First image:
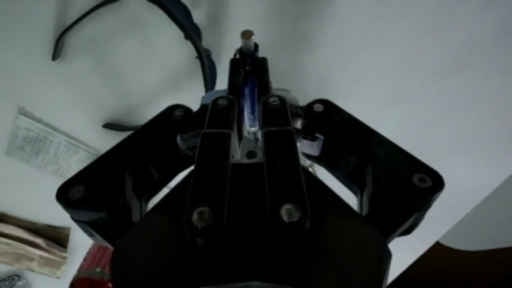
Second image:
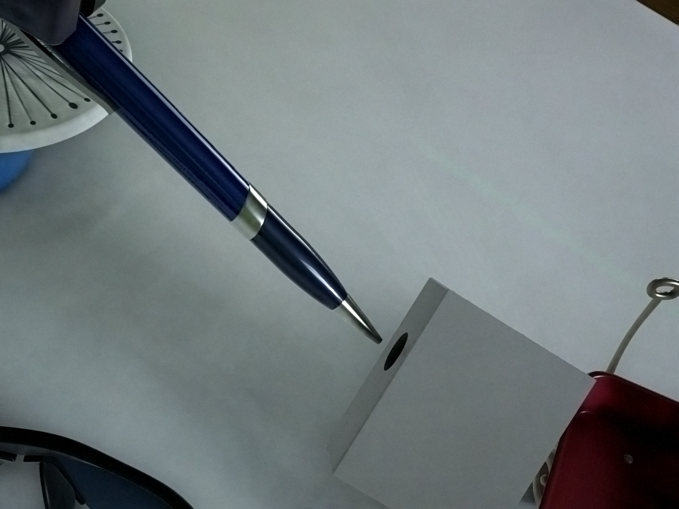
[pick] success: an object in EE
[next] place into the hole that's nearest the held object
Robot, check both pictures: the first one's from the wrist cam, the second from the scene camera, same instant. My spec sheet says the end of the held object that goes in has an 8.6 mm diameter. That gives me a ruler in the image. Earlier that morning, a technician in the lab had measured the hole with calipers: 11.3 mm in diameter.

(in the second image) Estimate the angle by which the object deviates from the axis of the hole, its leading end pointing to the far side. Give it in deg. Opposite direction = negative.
10.6
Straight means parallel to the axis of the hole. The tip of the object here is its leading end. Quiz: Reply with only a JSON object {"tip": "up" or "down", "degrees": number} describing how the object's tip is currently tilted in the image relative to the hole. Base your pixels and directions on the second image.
{"tip": "down", "degrees": 12.5}
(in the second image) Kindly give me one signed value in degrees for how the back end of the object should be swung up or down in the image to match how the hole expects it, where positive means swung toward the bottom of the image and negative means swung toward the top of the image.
+12.5°
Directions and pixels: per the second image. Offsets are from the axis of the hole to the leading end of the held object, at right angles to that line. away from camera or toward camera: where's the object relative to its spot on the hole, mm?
away from camera, 6.2 mm
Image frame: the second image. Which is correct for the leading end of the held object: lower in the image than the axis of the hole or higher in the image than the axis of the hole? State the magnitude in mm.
0.0 mm
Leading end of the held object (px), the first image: (255, 148)
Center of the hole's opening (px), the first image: (251, 154)
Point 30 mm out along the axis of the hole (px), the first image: (247, 133)
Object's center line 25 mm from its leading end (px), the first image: (254, 137)
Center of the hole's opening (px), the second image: (395, 351)
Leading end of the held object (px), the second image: (379, 341)
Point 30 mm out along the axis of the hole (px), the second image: (296, 291)
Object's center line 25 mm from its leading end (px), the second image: (314, 277)
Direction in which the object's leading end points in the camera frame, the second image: [0.68, 0.68, 0.28]
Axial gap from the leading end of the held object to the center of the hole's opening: 3.6 mm
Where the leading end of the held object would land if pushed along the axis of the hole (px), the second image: (391, 348)
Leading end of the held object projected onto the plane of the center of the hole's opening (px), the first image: (255, 150)
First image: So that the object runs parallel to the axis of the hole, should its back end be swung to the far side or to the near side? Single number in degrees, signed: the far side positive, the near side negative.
16.3
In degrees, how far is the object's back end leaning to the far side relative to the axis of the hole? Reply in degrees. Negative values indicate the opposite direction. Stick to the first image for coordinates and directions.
-16.3
